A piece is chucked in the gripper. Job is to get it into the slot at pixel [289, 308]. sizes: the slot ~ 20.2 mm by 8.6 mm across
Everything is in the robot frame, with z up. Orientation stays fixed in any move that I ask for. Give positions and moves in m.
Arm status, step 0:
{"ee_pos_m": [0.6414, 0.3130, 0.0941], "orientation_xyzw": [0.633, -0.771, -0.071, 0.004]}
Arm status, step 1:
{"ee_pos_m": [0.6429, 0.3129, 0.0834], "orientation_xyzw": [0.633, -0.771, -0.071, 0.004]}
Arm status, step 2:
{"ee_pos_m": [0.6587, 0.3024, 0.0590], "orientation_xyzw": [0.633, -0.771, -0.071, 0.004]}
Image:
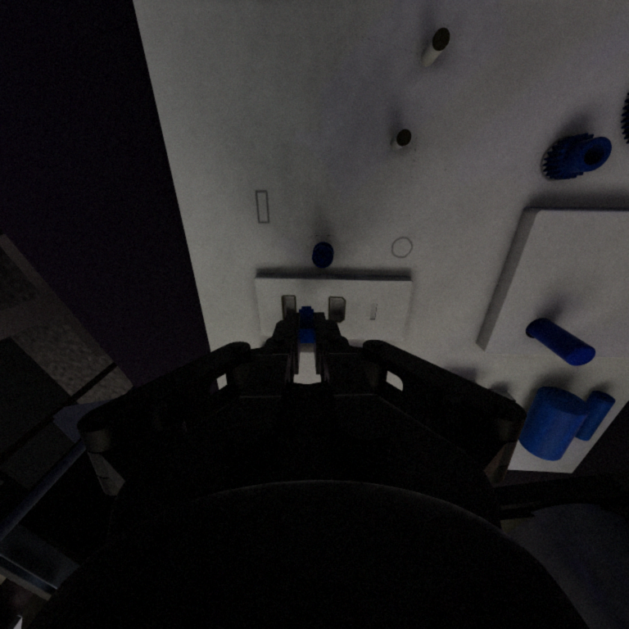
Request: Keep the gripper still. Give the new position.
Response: [0.6587, 0.3024, 0.0590]
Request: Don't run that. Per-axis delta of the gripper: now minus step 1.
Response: [0.0158, -0.0105, -0.0244]
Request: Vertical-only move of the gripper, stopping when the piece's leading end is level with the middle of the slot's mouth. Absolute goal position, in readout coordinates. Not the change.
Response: [0.6587, 0.3024, 0.0352]
